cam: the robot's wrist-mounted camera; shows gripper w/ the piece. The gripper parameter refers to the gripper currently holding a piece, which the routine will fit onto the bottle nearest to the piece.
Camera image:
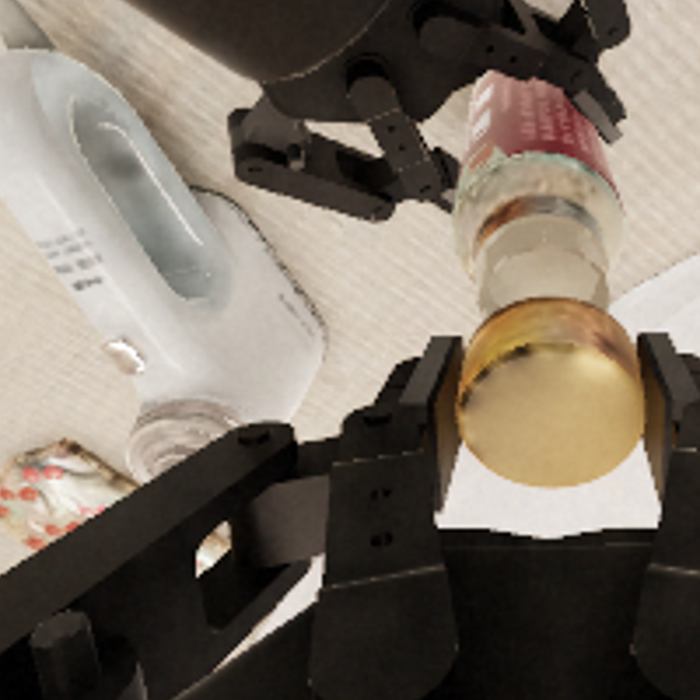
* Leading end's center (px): (550,369)
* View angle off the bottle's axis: 34°
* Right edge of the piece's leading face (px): (638,364)
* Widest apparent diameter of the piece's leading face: 175 px
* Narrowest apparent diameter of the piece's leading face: 140 px
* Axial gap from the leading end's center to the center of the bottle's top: 23 mm
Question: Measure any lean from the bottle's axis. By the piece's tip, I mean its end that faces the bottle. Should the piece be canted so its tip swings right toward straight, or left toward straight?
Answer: Left
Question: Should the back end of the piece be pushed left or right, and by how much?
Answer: Right, 4°
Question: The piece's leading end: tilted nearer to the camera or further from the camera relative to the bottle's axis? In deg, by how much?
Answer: Further, 2°
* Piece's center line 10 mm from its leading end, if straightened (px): (553,398)
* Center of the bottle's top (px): (544,302)
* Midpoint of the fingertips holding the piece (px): (550,384)
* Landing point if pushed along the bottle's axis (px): (545,312)
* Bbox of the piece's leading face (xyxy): [463, 294, 638, 435]
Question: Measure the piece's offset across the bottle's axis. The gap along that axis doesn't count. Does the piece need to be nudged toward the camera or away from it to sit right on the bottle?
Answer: Toward it
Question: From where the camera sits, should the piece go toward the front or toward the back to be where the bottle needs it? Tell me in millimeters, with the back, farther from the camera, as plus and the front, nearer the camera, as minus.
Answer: -3 mm
